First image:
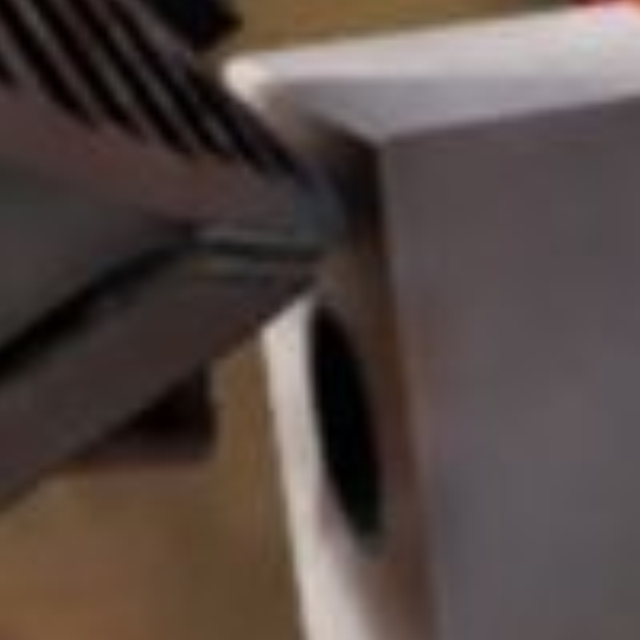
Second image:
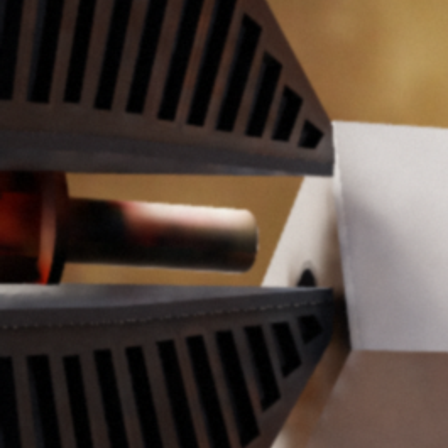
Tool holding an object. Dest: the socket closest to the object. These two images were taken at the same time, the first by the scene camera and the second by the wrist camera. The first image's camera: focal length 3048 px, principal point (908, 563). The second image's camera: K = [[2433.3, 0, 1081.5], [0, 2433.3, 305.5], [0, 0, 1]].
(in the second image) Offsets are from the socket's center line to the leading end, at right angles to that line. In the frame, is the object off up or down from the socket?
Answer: up
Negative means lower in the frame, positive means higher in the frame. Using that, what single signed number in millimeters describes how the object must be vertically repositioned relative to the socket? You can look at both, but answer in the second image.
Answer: -6.9 mm
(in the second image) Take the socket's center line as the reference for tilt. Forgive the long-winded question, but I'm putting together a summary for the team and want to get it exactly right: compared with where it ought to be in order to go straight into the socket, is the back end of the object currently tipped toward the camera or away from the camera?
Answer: Toward
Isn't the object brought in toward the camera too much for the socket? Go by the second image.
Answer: No
